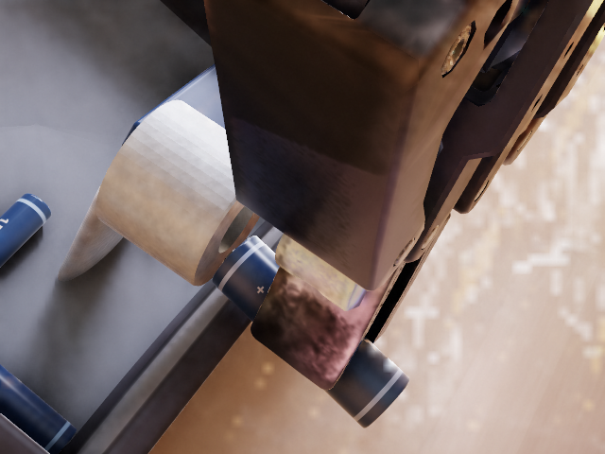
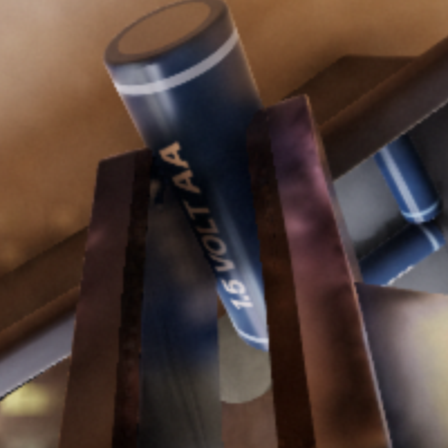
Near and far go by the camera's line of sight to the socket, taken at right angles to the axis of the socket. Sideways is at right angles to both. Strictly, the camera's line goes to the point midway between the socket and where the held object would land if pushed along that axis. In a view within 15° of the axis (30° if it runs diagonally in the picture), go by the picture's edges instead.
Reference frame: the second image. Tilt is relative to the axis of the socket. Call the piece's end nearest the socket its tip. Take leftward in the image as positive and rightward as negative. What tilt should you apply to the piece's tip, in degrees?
-8.7°
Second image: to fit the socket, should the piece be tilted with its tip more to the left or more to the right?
right
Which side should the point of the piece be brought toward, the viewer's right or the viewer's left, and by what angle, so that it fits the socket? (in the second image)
The viewer's right, 8.7°
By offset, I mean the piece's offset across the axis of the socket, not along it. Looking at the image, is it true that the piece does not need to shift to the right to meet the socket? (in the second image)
Yes
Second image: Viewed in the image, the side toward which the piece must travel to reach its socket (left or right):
Left
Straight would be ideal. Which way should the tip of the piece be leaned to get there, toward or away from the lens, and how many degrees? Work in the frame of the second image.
Away from the lens, 1.6°
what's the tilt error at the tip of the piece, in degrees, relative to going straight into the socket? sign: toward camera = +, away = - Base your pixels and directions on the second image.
+1.6°
